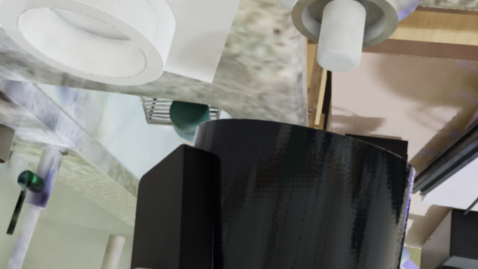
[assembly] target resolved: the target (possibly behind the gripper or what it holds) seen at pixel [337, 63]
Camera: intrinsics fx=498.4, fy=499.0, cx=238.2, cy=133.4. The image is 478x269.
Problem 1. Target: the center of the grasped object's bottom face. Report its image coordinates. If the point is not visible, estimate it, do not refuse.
[301, 153]

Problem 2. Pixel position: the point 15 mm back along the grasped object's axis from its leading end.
[289, 215]

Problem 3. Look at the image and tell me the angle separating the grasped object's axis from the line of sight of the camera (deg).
78

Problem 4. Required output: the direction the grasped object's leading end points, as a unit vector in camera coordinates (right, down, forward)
[0.22, -0.95, 0.22]

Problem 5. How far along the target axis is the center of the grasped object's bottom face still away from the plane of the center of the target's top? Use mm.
30.6 mm

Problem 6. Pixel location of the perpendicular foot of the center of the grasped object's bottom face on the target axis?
[322, 168]

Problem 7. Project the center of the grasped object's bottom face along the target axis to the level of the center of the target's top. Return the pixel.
[319, 45]

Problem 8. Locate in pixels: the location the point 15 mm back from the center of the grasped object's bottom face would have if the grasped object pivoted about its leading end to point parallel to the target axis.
[292, 214]

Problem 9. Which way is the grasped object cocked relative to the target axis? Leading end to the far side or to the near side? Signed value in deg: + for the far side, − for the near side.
-8

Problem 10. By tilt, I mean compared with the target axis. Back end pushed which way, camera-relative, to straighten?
Toward the camera.

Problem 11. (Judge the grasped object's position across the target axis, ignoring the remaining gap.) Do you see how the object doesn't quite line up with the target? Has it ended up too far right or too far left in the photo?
It's ended up too far left.

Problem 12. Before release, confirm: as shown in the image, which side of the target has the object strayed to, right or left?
Left

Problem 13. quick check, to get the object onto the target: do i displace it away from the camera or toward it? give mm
away from the camera, 8.3 mm

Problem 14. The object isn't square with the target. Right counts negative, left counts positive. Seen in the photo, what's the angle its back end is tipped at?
2°

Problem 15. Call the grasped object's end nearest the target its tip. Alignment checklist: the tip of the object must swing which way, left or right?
left
